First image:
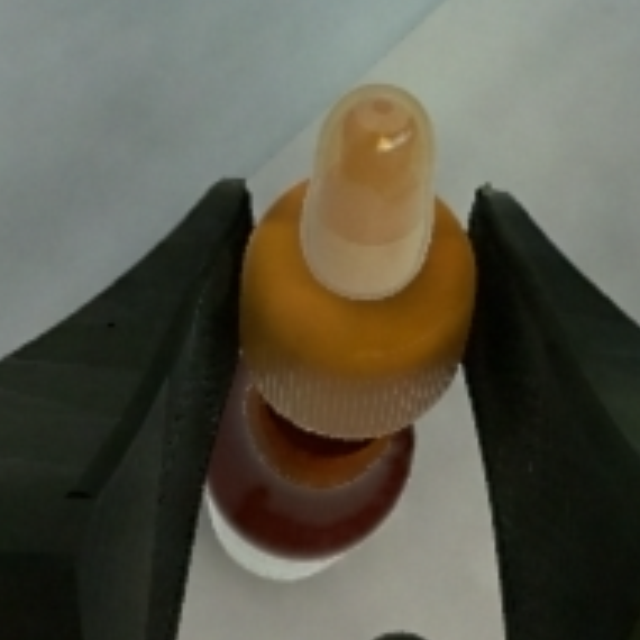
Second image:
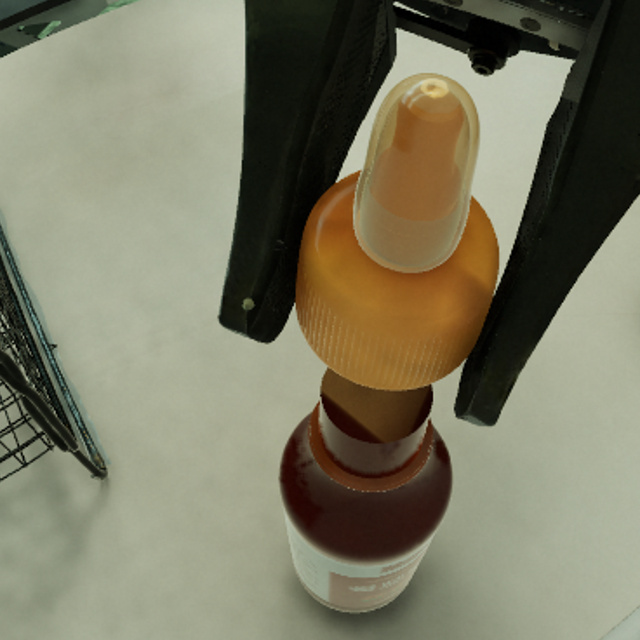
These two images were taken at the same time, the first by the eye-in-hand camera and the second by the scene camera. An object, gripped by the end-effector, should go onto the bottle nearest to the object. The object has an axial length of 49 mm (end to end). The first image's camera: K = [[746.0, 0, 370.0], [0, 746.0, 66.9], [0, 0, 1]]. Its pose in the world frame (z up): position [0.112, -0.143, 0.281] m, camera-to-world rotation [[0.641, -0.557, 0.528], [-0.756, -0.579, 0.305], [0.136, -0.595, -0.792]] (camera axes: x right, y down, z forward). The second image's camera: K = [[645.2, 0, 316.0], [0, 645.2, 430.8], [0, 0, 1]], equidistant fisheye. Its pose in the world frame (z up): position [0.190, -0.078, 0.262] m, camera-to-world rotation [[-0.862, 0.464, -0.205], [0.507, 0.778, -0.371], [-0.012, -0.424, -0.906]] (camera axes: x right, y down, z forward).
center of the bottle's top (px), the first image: [331, 381]
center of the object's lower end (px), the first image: [353, 322]
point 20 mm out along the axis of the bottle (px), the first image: [343, 348]
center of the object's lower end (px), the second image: [390, 302]
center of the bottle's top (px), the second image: [377, 391]
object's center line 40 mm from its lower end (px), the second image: [424, 153]
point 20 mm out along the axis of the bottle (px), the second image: [384, 341]
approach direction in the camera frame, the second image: [0.01, 0.42, 0.91]
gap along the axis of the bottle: 32.5 mm
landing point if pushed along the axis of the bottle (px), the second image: [377, 392]
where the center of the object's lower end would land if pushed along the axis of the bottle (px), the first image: [331, 380]

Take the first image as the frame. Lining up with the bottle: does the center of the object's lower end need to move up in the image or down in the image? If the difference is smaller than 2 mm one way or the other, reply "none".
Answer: none

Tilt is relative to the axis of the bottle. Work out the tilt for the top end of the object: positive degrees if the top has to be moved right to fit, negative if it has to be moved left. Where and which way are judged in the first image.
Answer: +4°

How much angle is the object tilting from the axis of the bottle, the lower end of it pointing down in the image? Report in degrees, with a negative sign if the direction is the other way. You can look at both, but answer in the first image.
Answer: 9

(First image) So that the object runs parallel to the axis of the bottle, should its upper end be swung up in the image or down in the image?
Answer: down

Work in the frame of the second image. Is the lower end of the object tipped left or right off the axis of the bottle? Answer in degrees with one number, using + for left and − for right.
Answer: 2

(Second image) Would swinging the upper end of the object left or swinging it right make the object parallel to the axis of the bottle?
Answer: left

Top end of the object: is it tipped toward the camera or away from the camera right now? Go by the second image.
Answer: toward

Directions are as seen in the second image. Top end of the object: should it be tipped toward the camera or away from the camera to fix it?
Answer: away
